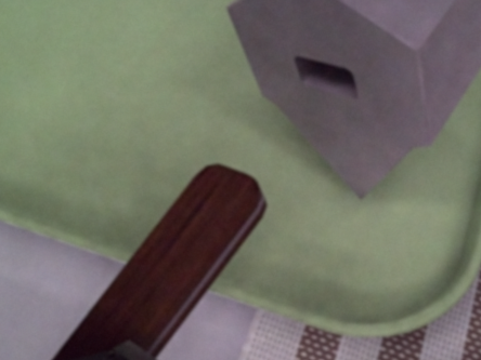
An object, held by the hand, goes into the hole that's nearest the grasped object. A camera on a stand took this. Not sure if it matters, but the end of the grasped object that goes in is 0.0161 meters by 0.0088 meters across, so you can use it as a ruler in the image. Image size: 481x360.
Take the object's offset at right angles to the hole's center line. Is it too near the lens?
Yes
